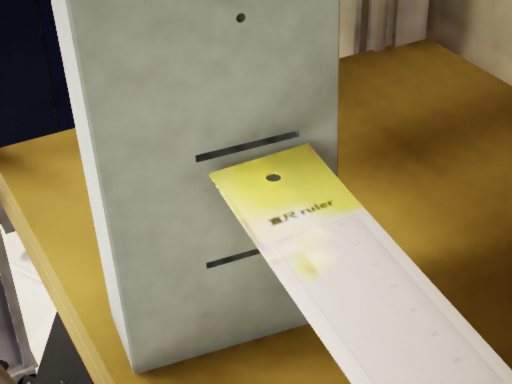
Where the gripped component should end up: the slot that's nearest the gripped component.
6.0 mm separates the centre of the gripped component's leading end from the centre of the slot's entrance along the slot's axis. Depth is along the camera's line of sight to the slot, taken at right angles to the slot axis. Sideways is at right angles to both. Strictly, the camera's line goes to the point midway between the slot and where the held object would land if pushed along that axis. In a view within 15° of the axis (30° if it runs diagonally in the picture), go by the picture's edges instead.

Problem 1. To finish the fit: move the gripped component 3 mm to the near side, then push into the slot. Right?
Not yet. Tilt the gripped component's back end 4 deg to the near side, pivoting on its leading end. Then make that move, and guide it straight in.
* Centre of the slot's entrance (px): [248, 145]
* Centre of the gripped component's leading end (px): [259, 159]
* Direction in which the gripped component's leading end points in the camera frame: [-0.42, -0.55, 0.72]
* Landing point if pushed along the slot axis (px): [252, 150]
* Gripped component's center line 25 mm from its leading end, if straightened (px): [288, 197]
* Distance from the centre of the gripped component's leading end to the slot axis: 3 mm
